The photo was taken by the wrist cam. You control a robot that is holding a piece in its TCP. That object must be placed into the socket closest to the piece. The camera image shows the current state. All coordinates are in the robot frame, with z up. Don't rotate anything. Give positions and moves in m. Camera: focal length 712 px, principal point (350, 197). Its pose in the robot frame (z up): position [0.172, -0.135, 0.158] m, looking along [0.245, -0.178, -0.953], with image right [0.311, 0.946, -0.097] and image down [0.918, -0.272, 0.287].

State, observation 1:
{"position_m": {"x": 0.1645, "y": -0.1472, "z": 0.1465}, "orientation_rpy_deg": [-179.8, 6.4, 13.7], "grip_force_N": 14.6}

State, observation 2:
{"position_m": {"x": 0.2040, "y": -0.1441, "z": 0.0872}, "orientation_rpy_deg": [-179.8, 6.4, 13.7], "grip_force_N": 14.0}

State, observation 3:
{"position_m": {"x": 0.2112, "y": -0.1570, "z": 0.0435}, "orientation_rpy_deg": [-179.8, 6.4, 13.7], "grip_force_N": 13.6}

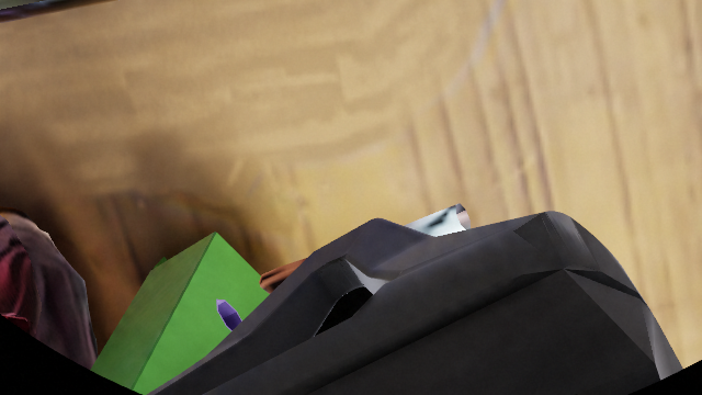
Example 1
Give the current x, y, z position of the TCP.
{"x": 0.2112, "y": -0.1570, "z": 0.0435}
